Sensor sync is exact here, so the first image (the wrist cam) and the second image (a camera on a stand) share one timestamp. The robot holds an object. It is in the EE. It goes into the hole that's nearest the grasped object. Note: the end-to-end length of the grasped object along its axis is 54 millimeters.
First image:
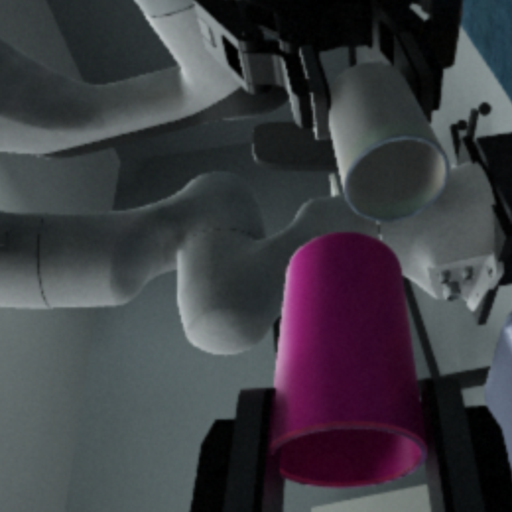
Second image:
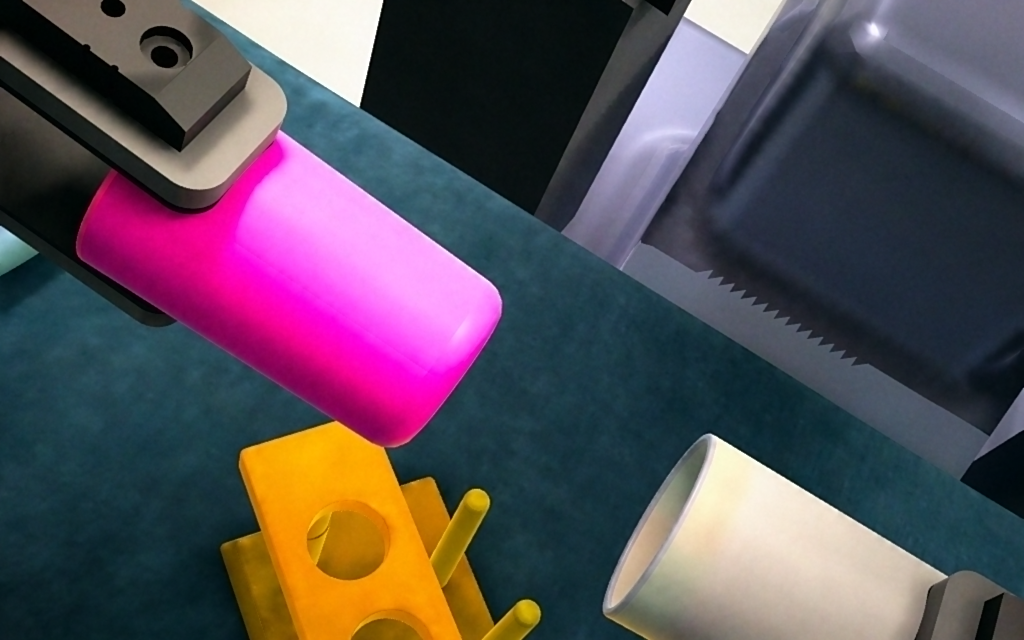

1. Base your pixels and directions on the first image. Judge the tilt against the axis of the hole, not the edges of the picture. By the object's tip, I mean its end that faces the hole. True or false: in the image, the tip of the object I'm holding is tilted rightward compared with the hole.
True

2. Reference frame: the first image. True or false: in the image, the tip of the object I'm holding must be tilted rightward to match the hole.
False

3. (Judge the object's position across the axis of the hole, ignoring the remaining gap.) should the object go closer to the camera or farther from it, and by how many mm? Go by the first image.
farther from the camera, 15 mm

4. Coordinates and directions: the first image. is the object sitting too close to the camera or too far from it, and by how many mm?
too close to the camera, 15 mm

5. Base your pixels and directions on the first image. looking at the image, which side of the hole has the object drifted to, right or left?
left

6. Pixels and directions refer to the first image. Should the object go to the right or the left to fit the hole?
It should go to the right.
